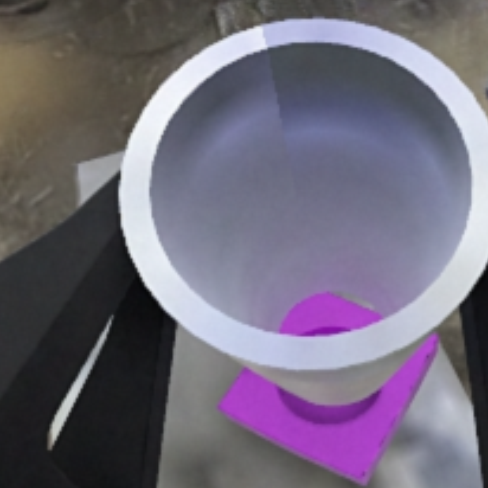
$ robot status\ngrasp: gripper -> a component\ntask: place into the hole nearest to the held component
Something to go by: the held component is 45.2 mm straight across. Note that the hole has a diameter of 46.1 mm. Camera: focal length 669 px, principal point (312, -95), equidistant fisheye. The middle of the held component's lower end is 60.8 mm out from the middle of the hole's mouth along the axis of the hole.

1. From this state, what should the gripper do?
Swing the component's tail end 13° away from the viewer, pivoting on its lower end. Shift the component 6 mm to the left and 8 mm away from the viewer. Then push it straight in.
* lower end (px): (333, 343)
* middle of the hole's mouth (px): (329, 374)
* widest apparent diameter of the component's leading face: 134 px
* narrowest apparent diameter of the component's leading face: 123 px
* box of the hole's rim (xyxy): [274, 326, 384, 424]
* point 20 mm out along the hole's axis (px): (323, 361)
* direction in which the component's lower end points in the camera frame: [0.04, 0.70, 0.72]
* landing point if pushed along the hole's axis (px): (348, 386)
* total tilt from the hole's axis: 13°
